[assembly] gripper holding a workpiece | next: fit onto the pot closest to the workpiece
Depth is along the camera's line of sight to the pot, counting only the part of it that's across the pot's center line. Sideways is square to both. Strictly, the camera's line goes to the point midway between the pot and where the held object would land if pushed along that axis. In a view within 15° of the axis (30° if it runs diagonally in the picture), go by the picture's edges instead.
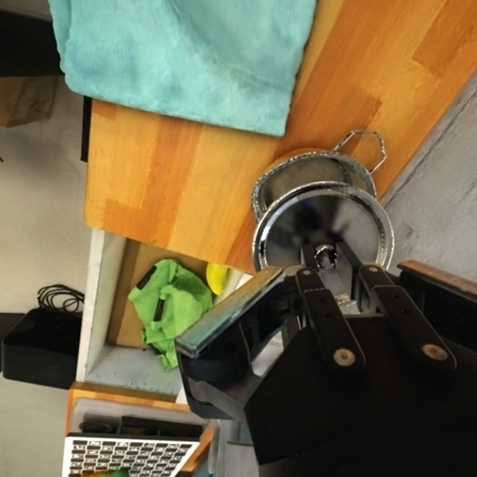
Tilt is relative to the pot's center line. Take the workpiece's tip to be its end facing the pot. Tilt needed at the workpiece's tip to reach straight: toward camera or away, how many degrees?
Toward, 13°
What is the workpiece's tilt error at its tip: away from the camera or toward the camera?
The tip is off by 13° away from the camera.
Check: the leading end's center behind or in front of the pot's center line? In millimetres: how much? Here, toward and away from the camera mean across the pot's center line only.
10.8 mm behind
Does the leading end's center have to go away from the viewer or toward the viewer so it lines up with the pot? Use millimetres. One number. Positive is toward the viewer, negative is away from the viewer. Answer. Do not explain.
10.8
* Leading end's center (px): (321, 250)
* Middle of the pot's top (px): (313, 211)
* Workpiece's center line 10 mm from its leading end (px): (324, 256)
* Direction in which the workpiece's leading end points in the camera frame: [-0.01, -0.32, 0.95]
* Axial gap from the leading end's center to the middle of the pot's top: 36.8 mm
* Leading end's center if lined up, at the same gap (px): (323, 237)
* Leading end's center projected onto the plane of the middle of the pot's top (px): (312, 223)
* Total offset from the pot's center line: 11.7 mm
